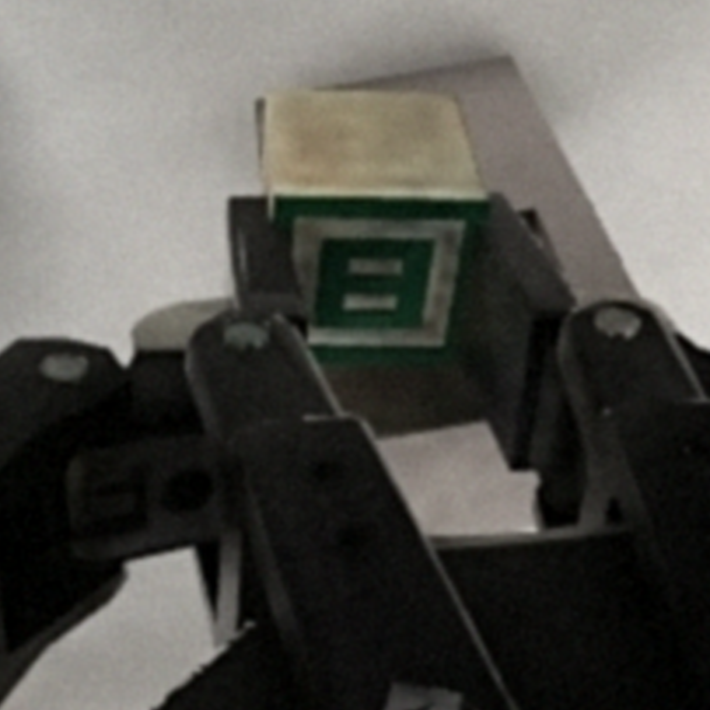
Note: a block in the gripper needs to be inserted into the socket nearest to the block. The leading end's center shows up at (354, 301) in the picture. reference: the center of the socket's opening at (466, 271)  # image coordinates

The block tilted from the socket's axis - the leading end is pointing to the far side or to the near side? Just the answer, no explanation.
Far side

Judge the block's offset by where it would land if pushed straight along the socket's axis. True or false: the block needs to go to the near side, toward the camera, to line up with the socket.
False

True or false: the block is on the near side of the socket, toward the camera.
True

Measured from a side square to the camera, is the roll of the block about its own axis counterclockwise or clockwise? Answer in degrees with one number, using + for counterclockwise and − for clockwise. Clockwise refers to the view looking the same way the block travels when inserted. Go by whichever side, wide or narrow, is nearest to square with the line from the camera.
9

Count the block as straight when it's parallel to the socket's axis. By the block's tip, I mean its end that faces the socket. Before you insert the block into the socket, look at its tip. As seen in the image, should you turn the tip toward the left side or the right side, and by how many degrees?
The right side, 13 degrees

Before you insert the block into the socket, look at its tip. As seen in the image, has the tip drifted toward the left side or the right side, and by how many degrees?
The left side, 13 degrees

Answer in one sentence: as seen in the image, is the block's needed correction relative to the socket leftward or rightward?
Its needed correction is rightward.

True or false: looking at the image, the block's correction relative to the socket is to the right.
True

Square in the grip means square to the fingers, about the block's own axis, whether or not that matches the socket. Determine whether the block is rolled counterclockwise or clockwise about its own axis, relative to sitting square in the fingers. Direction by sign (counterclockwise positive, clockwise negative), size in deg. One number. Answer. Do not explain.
-3

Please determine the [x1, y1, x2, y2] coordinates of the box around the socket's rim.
[364, 207, 580, 343]

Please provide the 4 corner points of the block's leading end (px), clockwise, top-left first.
(257, 242), (435, 245), (461, 365), (261, 363)

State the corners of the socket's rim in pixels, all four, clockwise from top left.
(364, 238), (535, 207), (580, 307), (387, 343)

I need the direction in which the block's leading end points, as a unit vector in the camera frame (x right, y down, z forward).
[-0.02, 0.87, 0.50]

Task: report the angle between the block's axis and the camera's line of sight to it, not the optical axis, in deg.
51 degrees

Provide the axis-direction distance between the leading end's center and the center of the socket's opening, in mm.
6.2 mm

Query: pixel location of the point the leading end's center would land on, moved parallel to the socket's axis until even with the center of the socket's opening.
(359, 334)

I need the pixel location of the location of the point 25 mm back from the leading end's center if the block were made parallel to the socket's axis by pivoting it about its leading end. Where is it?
(331, 154)

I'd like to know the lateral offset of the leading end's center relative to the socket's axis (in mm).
21.7 mm
